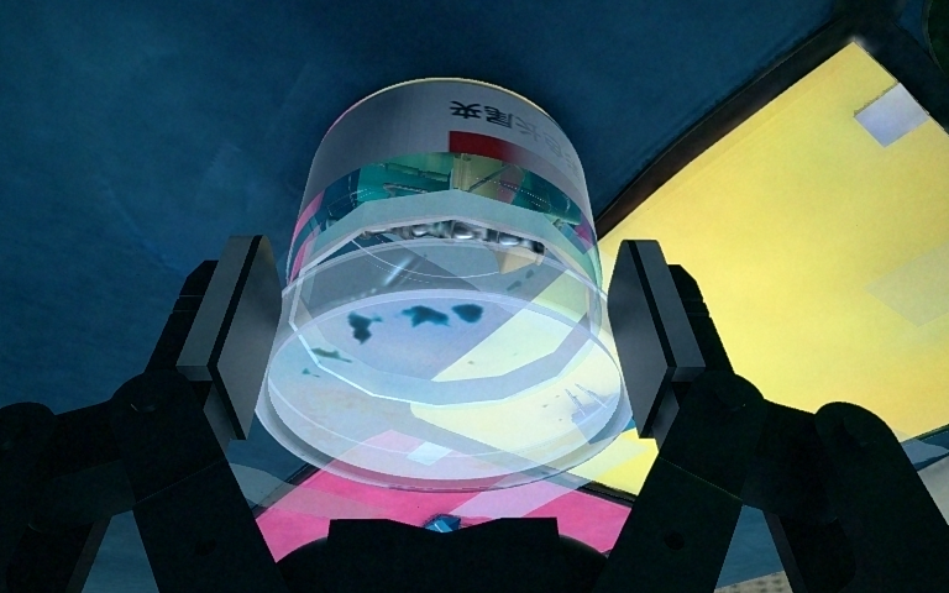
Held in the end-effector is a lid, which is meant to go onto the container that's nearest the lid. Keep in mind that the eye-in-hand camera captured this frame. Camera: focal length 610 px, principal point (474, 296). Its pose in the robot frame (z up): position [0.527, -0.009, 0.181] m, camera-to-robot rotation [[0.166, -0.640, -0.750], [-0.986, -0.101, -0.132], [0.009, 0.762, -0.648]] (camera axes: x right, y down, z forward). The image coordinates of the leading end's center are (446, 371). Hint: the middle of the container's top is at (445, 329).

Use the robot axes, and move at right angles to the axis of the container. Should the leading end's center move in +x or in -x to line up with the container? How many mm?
7 mm -x
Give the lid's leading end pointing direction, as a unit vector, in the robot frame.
[-0.02, 0.00, -1.00]
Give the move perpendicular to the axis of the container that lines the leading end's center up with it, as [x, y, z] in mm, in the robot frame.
[-6.9, -0.2, 0.0]
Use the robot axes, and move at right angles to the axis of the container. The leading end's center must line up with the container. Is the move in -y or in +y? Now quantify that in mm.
0 mm
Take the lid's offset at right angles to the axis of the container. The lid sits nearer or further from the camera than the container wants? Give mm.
Nearer, 7 mm.
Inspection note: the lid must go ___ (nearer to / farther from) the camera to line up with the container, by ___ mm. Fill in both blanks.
Farther from, 7 mm
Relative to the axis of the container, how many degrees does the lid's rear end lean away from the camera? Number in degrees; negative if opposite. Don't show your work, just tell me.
-1
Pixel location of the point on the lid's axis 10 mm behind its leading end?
(446, 402)
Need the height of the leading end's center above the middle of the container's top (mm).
20
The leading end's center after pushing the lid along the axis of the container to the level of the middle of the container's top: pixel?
(448, 315)
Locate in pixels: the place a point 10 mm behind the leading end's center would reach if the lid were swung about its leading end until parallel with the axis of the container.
(446, 402)
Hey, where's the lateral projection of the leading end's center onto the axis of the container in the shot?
(444, 384)
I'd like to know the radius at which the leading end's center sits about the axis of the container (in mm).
7
